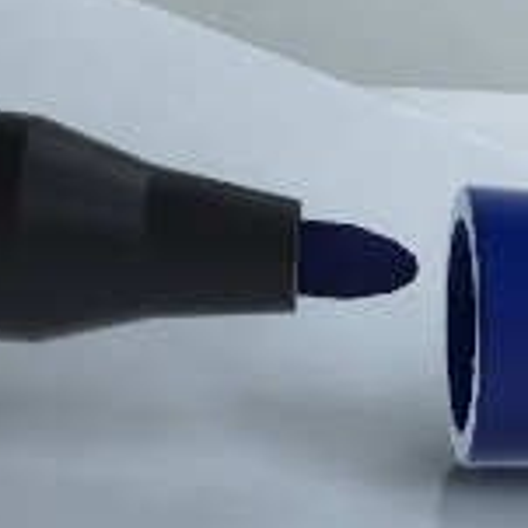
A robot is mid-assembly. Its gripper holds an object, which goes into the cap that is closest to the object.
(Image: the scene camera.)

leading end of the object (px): (419, 269)
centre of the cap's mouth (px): (460, 326)
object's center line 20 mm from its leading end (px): (59, 233)
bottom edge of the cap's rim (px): (460, 433)
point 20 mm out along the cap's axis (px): (111, 315)
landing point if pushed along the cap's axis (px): (463, 271)

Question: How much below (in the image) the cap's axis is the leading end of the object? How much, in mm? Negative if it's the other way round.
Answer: -3.5

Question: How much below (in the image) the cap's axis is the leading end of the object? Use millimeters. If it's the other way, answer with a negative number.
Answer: -3.5

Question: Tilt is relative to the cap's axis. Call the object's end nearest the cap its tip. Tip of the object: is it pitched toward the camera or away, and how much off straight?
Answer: Toward, 4°

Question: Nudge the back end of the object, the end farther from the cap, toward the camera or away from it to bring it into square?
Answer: Toward the camera

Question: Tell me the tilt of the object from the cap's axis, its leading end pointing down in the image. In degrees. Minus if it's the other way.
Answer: +3

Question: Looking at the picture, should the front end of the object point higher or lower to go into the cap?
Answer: higher
